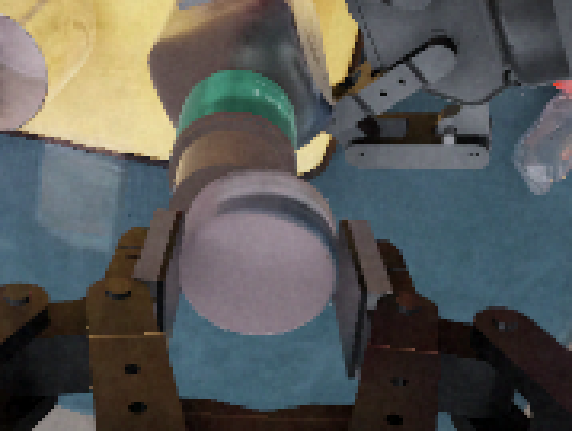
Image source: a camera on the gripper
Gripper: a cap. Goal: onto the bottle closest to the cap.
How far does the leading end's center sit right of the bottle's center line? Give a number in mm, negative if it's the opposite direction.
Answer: 8.7
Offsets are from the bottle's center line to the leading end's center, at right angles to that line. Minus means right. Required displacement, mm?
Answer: 8.7 mm
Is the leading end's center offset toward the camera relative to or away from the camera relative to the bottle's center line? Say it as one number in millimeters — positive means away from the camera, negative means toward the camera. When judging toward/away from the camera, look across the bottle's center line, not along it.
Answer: 2.2
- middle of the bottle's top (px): (228,215)
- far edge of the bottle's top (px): (224,262)
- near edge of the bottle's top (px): (232,164)
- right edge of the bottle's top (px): (288,220)
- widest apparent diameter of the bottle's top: 119 px
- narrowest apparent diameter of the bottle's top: 97 px
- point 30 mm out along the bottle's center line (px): (219,288)
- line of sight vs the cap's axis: 34°
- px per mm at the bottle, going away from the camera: 3.1
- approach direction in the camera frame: [0.04, -0.36, 0.93]
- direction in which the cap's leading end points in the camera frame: [0.03, -0.34, 0.94]
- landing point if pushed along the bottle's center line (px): (260,225)
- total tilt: 2°
